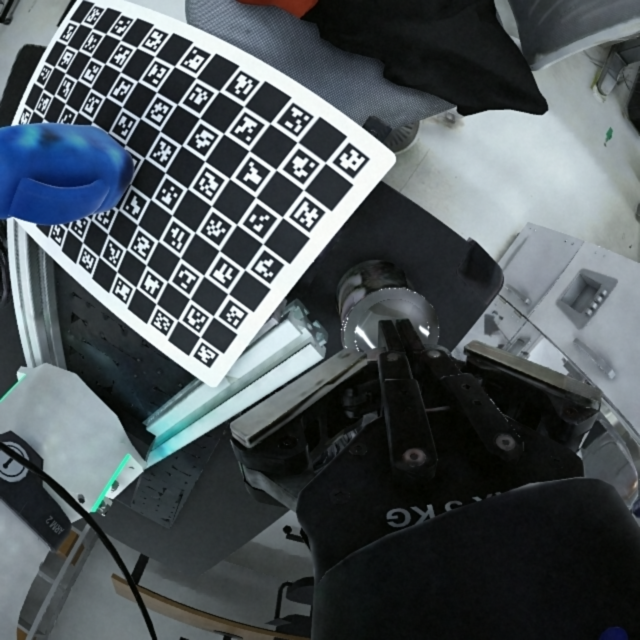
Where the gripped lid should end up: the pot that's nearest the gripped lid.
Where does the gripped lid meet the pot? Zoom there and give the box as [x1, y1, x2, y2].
[300, 220, 500, 420]
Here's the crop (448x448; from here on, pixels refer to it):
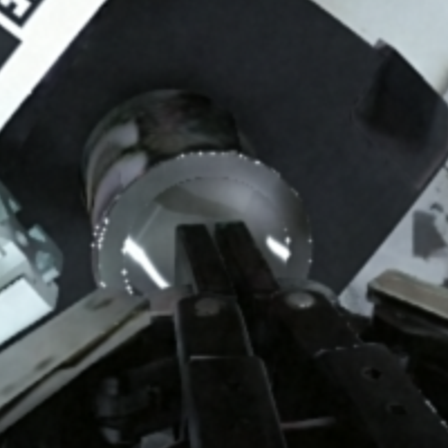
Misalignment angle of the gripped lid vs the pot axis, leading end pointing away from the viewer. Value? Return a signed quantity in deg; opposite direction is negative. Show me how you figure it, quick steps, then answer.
Leading end at (206, 255)
10 mm back along its center line: (211, 271)
If it were straight, that would be at (211, 274)
The difference has a component of 2.8 px toward the viewer
At about 3.61 px/mm, that's 2.8 / 3.61 = 0.8 mm
Its rear end leans asin(0.8 / 10) = 5° that way, so its leading end points away from the viewer
=> 5
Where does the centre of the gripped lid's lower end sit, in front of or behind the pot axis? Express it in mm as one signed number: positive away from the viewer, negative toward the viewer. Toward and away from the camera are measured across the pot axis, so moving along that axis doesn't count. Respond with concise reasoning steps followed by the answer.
Leading end at (206, 255), pot at (191, 257)
Gap along the axis ≈ 13.2 mm
Pushed straight on, it lands at (199, 233)
Its miss has a component of 21.3 px toward the viewer
Scale that way ≈ 3.27 px/mm
Offset = 21.3 / 3.27 = 6.5 mm
=> -6.5
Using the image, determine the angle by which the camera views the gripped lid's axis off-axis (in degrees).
24
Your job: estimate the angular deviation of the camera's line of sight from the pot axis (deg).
28
